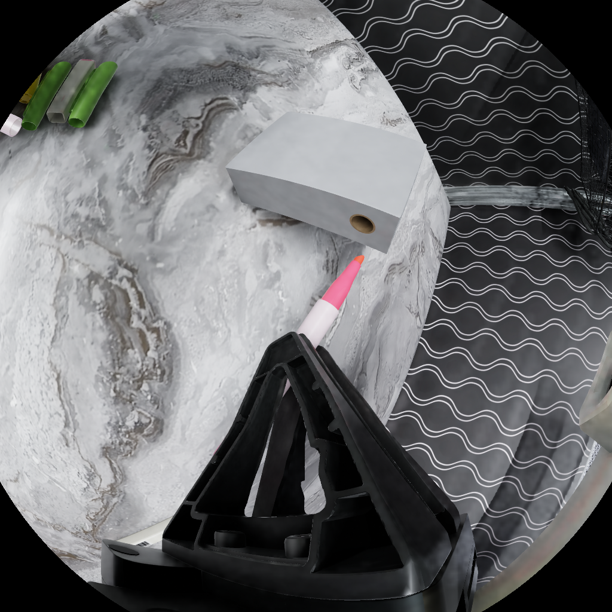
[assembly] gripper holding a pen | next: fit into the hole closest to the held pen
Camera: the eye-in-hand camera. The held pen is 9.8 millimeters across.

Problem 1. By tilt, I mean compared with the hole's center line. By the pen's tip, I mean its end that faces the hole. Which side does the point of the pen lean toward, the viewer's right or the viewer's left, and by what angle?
The viewer's right, 6°
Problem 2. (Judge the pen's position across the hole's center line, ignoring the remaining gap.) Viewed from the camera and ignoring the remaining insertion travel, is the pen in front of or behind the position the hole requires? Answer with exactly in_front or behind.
behind
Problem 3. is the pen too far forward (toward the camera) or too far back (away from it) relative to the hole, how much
too far back, 3 mm
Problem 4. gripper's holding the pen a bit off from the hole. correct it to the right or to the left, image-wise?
to the left
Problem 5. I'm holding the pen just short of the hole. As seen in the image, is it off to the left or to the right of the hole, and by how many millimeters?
To the right, 6 mm
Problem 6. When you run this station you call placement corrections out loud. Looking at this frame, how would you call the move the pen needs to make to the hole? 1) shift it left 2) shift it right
1
